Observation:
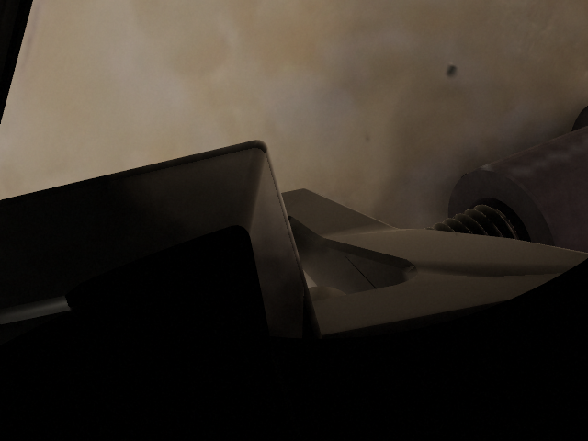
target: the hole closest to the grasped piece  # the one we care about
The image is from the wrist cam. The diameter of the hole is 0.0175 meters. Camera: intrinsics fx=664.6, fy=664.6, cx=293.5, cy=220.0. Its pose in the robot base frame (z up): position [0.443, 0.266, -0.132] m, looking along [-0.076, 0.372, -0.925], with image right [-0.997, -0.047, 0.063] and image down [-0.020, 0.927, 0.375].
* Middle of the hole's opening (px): (497, 241)
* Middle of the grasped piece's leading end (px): (503, 237)
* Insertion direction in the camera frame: [0.87, -0.32, 0.38]
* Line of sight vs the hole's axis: 52 degrees
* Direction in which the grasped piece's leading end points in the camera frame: [0.91, -0.38, 0.15]
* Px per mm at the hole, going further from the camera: 3.3
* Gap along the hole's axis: 6.9 mm
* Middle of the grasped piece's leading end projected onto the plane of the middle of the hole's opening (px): (532, 224)
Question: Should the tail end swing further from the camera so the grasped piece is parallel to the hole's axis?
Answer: No
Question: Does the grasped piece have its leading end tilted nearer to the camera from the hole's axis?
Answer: Yes
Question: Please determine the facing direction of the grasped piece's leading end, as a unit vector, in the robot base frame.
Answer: [-0.91, -0.34, -0.23]
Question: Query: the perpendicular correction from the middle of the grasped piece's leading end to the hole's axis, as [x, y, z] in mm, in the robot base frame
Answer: [2.3, 6.8, -8.0]
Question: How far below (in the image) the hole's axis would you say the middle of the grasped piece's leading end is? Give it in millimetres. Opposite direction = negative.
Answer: -0.2
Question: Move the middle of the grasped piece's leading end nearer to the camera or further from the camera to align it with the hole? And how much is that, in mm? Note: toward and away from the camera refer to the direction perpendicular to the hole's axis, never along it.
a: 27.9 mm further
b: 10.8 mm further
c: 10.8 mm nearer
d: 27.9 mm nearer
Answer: b
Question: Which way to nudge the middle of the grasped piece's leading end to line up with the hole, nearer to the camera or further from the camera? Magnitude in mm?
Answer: 10.8 mm further
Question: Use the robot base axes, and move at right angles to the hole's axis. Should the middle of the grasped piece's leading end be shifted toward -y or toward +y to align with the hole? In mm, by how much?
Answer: 6.8 mm +y
